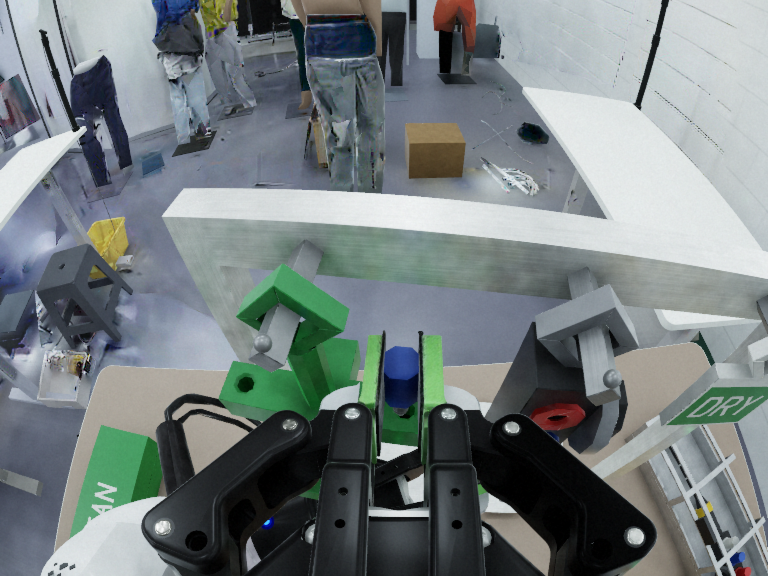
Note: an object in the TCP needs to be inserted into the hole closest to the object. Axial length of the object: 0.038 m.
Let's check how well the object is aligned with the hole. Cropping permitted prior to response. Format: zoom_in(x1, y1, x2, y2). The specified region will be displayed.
zoom_in(340, 360, 450, 470)
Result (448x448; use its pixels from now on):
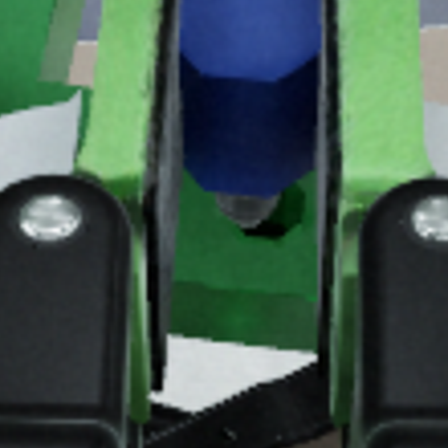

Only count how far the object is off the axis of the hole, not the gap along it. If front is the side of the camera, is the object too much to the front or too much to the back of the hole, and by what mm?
Too much to the front, 6.7 mm.

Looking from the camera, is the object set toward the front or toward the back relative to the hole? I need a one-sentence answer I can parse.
It is set toward the front.

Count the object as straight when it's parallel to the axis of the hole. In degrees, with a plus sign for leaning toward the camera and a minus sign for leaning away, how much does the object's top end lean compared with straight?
-7°

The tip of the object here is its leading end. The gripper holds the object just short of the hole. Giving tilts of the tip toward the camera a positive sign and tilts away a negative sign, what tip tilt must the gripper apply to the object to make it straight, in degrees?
-7°

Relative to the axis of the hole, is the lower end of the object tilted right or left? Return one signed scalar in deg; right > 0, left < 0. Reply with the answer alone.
1

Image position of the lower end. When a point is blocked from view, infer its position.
(246, 213)

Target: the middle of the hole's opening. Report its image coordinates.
(266, 198)

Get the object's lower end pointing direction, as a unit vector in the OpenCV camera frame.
[0.03, 0.74, 0.67]

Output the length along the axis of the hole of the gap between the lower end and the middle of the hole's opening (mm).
11.2 mm

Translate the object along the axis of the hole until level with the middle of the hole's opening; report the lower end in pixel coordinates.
(245, 249)

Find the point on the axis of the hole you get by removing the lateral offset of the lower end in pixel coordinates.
(269, 159)

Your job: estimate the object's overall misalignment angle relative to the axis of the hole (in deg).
7 degrees
